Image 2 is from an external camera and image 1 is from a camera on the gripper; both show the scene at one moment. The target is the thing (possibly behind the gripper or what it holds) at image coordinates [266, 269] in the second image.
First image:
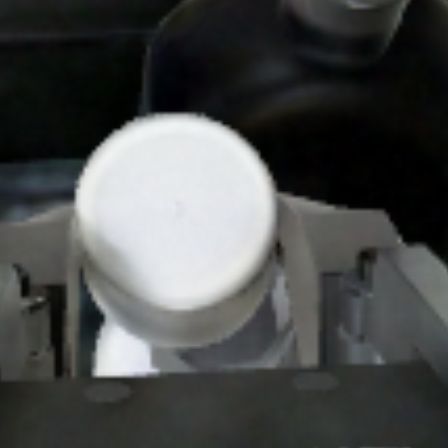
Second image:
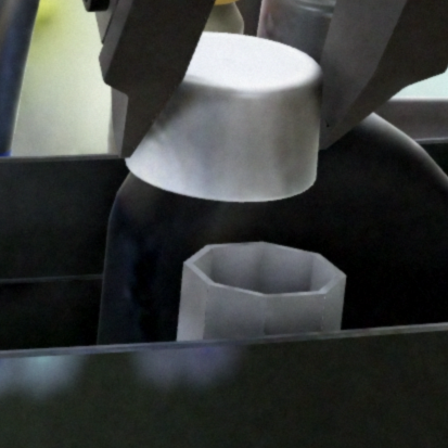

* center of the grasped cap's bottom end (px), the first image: [176, 251]
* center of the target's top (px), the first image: [223, 300]
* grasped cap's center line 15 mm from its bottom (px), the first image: [179, 218]
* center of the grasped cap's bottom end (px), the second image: [220, 168]
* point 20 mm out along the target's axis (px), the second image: [277, 156]
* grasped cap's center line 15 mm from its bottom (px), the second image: [228, 83]
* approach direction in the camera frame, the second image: [-0.09, 0.94, 0.32]
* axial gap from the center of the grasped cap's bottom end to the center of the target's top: 17.1 mm
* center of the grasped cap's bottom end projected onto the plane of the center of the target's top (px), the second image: [211, 264]
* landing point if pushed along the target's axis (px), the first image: [172, 287]
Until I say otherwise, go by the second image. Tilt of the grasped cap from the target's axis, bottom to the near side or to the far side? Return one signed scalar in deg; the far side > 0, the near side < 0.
+2
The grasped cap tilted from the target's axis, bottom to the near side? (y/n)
no
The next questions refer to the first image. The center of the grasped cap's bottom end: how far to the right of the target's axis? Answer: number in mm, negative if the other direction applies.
-9.2
